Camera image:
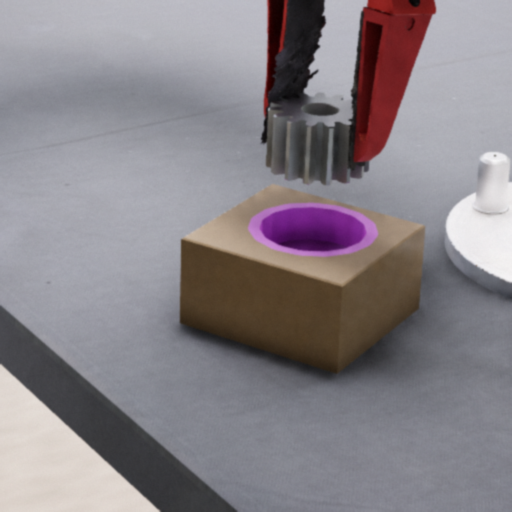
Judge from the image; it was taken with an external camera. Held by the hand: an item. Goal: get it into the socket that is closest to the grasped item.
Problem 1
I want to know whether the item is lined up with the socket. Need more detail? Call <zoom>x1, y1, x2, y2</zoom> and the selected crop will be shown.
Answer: <zoom>220, 70, 420, 270</zoom>
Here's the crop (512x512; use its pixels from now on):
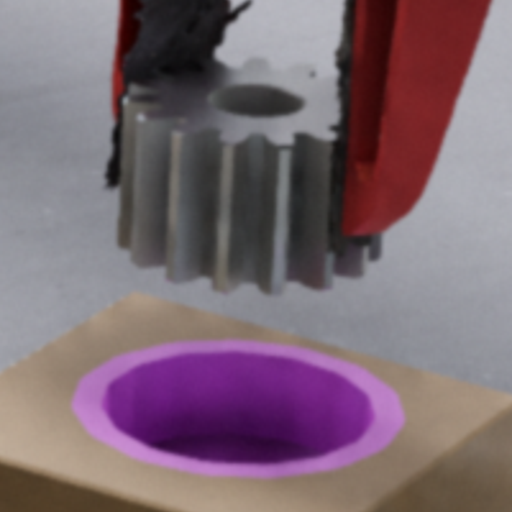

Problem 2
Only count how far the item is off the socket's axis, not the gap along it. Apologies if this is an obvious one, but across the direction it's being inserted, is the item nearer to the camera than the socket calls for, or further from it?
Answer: further

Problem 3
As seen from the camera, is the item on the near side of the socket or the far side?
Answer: far

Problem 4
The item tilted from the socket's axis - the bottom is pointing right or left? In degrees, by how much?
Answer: 0°

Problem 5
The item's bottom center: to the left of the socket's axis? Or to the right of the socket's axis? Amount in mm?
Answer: right, 0.4 mm
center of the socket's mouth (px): (238, 406)
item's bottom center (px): (248, 247)
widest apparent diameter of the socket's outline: 272 px
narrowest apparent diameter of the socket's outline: 111 px
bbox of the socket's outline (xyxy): [101, 351, 373, 463]
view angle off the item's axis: 69°
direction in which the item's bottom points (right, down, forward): [-0.04, 0.91, 0.41]
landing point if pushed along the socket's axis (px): (241, 388)
